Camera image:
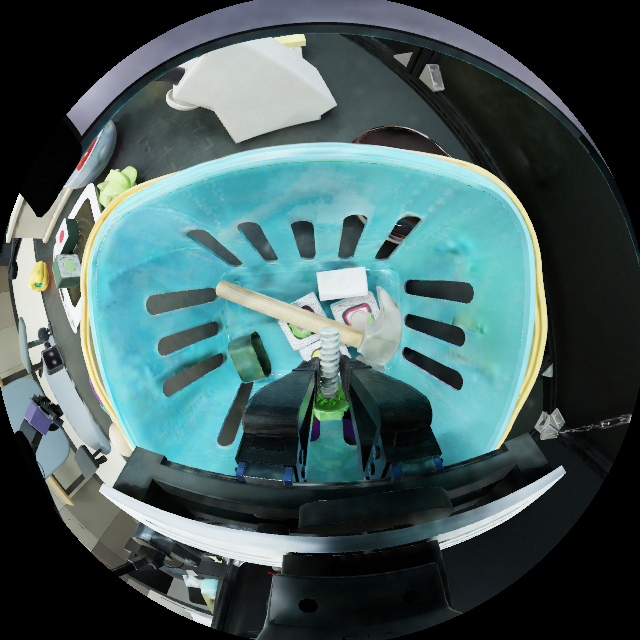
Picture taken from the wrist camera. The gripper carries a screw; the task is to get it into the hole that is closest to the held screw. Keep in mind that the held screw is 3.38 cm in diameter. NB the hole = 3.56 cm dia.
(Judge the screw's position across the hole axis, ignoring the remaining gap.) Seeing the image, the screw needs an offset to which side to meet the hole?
The right
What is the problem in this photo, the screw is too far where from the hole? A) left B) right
A
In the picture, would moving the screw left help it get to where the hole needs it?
No
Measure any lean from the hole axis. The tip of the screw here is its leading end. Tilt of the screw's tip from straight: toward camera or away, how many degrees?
Away, 9°
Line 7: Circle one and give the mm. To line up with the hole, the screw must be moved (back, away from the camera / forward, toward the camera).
Back, away from the camera, 18 mm
